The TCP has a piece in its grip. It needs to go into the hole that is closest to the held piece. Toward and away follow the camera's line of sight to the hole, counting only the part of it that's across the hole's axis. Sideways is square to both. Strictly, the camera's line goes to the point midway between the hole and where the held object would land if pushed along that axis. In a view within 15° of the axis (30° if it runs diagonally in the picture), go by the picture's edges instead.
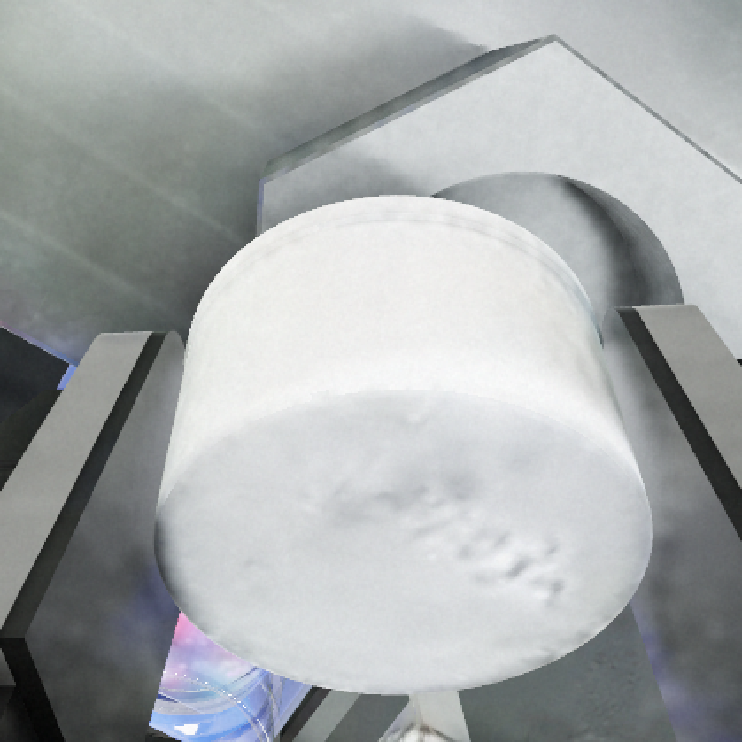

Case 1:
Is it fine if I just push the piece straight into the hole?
Not yet. Swing the piece's back end 14 deg to the right and 18 deg nearer to the camera, pivoting on its leading end. Move the piece 12.4 mm to the right and 10.1 mm further from the camera. Then guide it straight in.
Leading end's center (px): [389, 374]
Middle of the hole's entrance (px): [510, 351]
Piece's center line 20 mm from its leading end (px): [397, 536]
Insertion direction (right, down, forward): [-0.02, -0.28, 0.96]
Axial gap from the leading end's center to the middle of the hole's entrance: 14.4 mm
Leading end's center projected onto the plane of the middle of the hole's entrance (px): [376, 335]
